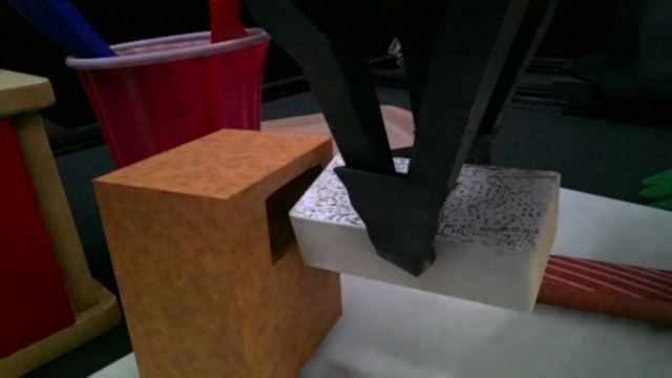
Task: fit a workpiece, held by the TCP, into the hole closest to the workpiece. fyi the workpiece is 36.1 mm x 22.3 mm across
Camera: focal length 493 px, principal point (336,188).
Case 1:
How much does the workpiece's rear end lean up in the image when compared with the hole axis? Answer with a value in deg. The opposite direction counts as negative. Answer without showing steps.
-1
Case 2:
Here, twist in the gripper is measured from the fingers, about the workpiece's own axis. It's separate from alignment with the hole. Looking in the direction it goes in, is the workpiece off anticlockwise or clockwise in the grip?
anticlockwise
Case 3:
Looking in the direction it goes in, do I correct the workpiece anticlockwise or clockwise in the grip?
clockwise
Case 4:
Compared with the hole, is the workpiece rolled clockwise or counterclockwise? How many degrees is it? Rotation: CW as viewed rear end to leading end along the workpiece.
Counterclockwise, 16 deg
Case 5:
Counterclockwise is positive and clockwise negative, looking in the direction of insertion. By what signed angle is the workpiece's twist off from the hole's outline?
+16°
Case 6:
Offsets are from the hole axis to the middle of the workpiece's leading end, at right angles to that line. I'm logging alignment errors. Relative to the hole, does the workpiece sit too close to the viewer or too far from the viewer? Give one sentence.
It sits too far from the viewer.
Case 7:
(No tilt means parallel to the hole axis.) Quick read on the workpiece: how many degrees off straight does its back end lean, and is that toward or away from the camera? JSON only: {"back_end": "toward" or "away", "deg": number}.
{"back_end": "toward", "deg": 4}
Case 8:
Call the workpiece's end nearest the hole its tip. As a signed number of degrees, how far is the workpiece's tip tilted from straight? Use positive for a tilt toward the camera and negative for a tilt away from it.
-4°
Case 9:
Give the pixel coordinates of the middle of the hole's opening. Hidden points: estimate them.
(298,209)
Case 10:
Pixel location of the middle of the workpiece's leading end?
(321,206)
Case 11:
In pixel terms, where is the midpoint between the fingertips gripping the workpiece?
(434,238)
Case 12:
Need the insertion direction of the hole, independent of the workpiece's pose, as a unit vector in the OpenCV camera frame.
[-0.90, -0.11, 0.42]
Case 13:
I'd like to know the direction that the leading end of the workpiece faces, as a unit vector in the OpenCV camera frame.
[-0.87, -0.11, 0.47]
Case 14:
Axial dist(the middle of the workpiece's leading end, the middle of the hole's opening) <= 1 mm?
No
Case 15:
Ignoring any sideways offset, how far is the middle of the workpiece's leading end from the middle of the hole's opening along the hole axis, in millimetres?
5 mm
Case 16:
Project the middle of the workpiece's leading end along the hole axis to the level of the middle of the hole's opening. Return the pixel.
(309,204)
